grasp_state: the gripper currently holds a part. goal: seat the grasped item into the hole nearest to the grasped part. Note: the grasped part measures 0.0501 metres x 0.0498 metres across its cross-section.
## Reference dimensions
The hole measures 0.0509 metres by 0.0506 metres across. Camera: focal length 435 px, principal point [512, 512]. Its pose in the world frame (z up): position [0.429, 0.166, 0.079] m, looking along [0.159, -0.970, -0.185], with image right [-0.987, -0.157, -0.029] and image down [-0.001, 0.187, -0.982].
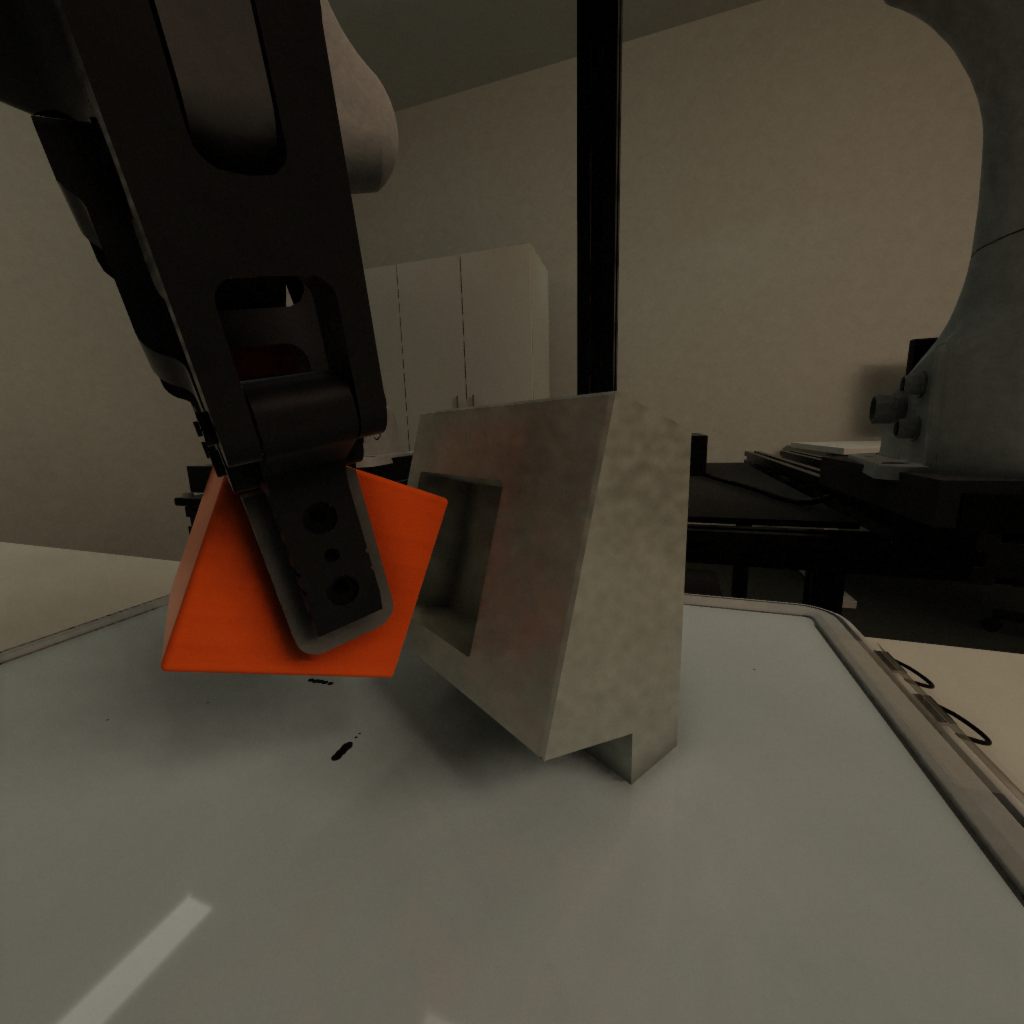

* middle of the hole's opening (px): [441, 551]
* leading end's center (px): [388, 565]
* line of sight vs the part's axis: 66°
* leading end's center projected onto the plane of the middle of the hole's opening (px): [431, 568]
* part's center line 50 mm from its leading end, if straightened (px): [192, 552]
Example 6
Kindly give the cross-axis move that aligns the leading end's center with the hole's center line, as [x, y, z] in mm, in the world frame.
[-4.6, 1.7, 6.3]
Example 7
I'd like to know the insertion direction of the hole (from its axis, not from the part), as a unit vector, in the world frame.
[-0.65, -0.71, -0.28]
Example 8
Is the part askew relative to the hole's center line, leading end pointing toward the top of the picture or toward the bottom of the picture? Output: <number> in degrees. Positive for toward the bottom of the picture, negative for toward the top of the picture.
+7
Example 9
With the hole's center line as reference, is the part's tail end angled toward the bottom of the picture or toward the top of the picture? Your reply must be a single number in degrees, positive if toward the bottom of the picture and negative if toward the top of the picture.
-7
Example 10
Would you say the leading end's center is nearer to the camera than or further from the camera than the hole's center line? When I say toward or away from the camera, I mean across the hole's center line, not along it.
further
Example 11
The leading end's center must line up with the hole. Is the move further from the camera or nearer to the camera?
nearer
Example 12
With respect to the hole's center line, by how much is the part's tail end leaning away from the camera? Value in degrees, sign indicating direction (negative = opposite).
+1
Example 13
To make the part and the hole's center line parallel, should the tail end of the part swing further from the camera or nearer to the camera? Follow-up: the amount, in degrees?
nearer, 1°
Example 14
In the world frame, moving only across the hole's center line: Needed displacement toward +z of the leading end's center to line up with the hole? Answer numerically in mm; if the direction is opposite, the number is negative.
+6.3
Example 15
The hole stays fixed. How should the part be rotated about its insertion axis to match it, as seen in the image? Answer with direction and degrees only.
counterclockwise 2 degrees
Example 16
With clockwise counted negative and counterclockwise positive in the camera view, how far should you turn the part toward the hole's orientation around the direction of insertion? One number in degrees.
+2°
